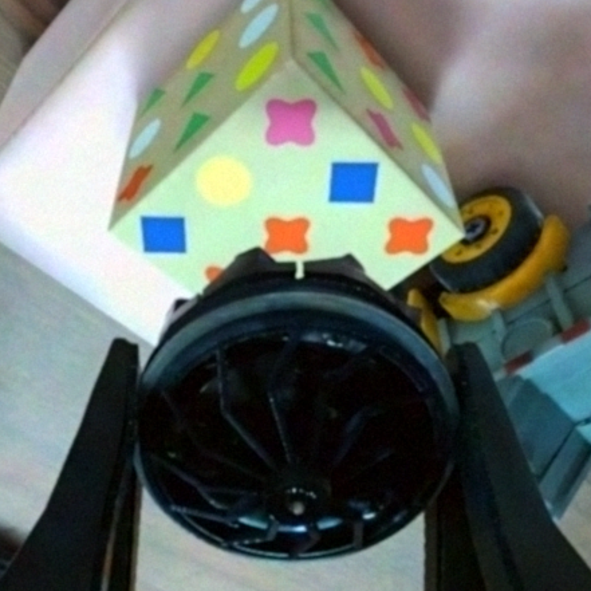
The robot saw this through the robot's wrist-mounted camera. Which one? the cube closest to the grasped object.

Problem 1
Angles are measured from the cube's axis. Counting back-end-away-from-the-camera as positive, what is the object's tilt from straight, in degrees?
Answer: -13 degrees
